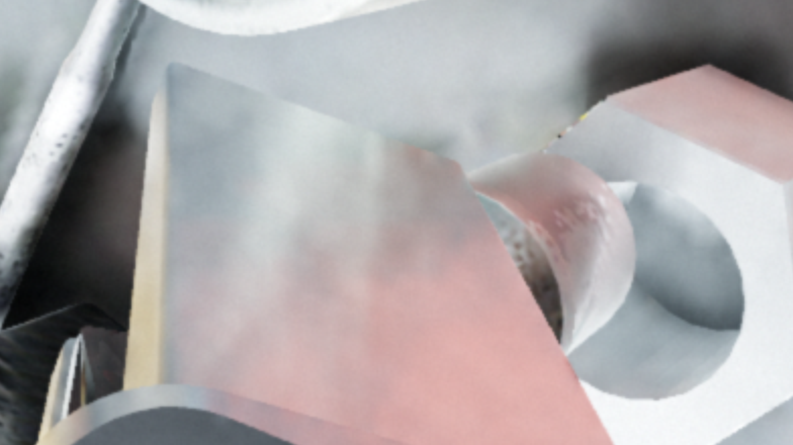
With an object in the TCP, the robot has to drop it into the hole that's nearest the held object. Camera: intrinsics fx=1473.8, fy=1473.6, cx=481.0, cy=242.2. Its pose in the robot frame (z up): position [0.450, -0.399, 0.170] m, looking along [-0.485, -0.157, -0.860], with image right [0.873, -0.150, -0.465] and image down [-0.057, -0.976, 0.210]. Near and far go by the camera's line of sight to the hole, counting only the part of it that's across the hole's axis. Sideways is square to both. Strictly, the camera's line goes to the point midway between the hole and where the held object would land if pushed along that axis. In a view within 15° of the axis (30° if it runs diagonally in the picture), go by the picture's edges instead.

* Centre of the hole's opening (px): (631, 292)
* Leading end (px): (540, 248)
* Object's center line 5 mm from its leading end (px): (520, 259)
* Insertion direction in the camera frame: [0.46, -0.21, 0.86]
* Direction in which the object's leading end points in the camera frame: [0.40, -0.20, 0.90]
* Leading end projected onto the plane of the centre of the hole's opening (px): (584, 226)
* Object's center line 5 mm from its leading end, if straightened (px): (517, 259)
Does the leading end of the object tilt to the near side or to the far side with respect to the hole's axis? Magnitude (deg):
Far side, 4°
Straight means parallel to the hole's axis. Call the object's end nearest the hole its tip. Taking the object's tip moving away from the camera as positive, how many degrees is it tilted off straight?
4°
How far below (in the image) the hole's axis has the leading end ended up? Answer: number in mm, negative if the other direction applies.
-8
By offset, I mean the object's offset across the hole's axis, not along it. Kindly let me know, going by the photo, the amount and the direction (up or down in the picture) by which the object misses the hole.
Up, 8 mm
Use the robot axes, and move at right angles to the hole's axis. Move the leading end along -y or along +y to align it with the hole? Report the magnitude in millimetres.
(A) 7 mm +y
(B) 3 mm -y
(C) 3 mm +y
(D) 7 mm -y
D
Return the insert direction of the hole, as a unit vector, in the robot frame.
[0.00, 0.00, -1.00]
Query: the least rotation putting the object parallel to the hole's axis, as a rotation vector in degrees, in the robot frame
[0, -4, 0]
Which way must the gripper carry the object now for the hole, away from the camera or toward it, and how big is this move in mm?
Toward the camera, 1 mm.
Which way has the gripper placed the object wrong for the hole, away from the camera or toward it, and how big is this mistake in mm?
Away from the camera, 1 mm.
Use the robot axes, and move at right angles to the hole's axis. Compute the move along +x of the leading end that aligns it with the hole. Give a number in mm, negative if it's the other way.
4
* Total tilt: 4°
